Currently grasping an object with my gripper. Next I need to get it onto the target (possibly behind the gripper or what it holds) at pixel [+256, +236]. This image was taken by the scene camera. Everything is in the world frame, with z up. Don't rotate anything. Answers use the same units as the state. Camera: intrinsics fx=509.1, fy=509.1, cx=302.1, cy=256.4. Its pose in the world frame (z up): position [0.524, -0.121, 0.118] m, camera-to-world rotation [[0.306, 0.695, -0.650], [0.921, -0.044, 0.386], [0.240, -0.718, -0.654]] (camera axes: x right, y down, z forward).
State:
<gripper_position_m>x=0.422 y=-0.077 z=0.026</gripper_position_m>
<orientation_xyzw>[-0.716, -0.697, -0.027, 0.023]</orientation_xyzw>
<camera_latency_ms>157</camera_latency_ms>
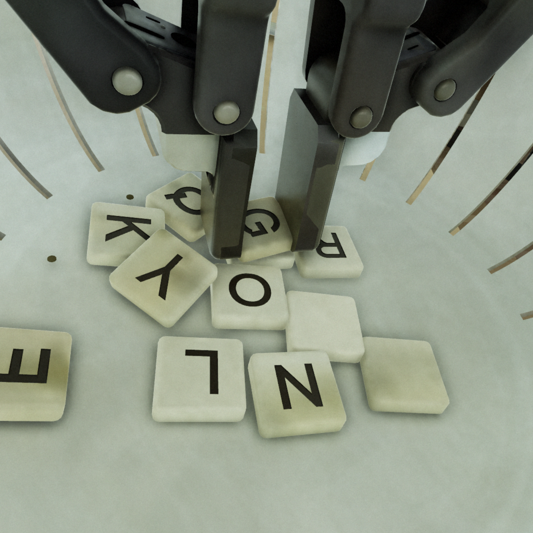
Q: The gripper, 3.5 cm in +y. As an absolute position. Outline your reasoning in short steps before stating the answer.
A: Now at x=0.422 y=-0.077 z=0.026
Move by x=0.000 y=0.035 z=0.000
x: 0.422 + 0.000 = 0.422
y: -0.077 + 0.035 = -0.042
z: 0.026 + 0.000 = 0.026
Final answer: x=0.422 y=-0.042 z=0.026
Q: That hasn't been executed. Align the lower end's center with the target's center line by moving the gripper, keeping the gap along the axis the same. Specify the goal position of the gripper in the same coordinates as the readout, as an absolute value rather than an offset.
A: x=0.422 y=-0.077 z=0.026
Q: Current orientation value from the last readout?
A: [-0.716, -0.697, -0.027, 0.023]
